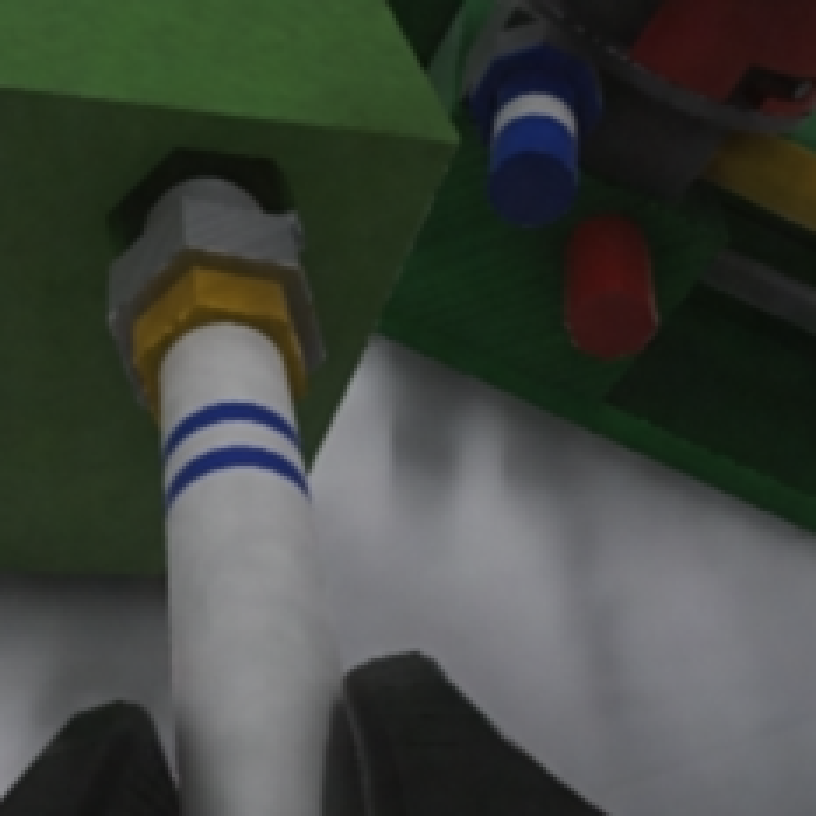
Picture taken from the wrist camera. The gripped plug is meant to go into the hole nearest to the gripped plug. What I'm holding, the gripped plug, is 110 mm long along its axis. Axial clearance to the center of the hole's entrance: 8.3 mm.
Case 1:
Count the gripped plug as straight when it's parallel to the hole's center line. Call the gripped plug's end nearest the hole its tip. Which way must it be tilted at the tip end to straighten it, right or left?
left
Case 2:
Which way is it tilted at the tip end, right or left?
right
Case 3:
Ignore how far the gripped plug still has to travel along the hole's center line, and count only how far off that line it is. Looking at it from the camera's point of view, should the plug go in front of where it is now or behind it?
behind
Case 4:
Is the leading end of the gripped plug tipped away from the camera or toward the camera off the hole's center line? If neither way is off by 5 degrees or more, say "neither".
Away
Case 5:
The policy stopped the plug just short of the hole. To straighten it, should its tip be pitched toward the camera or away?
Its tip should be pitched toward the camera.
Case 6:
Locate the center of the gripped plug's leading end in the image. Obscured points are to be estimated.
(204, 226)
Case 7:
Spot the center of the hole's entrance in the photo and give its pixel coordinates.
(202, 225)
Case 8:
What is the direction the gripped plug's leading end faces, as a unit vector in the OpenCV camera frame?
[-0.02, -0.54, 0.84]
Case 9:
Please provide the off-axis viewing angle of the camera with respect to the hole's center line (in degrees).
39 degrees
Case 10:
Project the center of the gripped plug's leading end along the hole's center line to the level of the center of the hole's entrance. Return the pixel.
(194, 188)
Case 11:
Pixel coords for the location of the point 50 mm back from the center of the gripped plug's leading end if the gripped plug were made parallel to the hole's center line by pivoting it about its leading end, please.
(286, 525)
